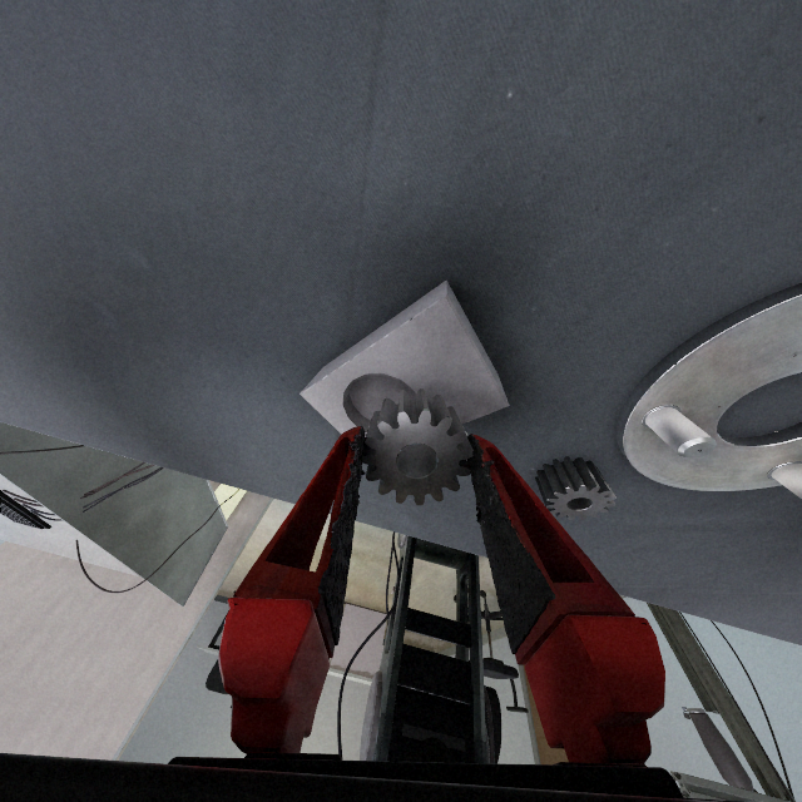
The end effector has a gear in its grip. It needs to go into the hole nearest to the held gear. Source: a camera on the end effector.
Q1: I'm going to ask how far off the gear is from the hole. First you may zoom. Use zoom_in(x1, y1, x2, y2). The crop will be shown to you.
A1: zoom_in(280, 320, 530, 570)
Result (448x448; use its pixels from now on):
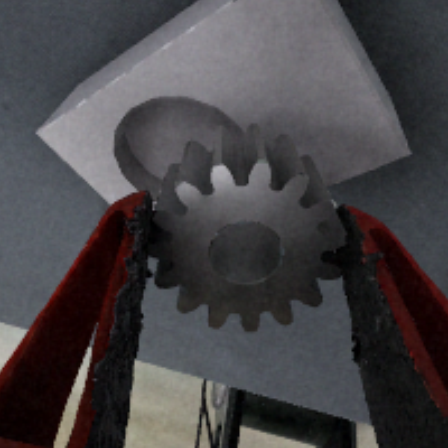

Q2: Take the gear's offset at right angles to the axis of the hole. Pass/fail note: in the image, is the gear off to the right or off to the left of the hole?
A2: Off to the right

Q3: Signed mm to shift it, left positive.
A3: 19 mm

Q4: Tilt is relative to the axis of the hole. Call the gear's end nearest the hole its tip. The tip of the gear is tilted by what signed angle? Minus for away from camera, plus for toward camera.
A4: -17°

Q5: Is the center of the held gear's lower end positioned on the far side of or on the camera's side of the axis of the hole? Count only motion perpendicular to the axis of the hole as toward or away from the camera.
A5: camera's side

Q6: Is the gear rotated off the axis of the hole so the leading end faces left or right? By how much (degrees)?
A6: left, 4 degrees

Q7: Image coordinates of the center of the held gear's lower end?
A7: (241, 199)

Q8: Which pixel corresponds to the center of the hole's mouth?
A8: (182, 159)

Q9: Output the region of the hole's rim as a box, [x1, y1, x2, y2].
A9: [113, 96, 253, 211]

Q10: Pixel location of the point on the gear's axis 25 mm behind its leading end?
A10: (245, 253)

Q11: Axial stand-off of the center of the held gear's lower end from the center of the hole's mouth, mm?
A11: 18 mm

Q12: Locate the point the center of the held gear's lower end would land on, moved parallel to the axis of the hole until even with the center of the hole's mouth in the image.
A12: (247, 158)
